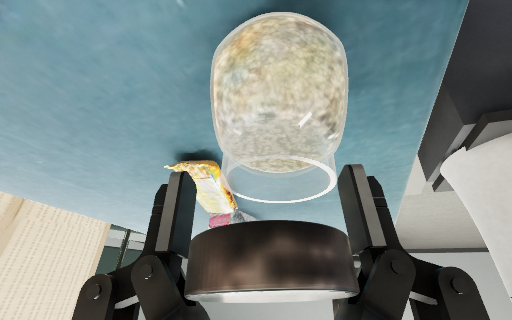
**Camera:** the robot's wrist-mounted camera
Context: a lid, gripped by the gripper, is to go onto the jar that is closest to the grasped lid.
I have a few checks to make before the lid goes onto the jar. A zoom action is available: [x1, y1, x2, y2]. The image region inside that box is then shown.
[100, 20, 400, 320]
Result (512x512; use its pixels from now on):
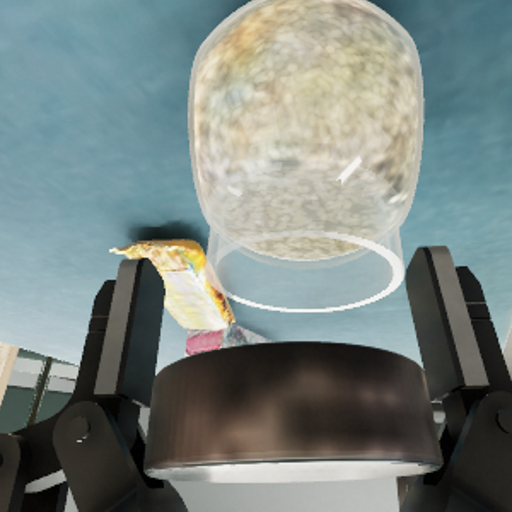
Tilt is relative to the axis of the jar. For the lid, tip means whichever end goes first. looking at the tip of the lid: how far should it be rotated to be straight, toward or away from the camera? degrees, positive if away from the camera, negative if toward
-4°
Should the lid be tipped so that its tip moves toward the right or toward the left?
Its tip should move toward the right.
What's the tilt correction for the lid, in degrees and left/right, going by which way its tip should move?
4° right
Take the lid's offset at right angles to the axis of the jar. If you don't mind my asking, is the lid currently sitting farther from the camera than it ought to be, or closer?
closer
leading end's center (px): (287, 384)
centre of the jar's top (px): (302, 279)
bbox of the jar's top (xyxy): [204, 230, 404, 312]
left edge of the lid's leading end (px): (159, 388)
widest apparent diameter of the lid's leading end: 270 px
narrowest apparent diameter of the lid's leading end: 70 px
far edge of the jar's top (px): (301, 312)
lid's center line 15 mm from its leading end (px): (290, 451)
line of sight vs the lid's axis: 76°
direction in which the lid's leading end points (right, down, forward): [-0.02, -0.83, 0.55]
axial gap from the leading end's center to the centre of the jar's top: 32.8 mm
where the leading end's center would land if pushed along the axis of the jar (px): (289, 266)
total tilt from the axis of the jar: 5°
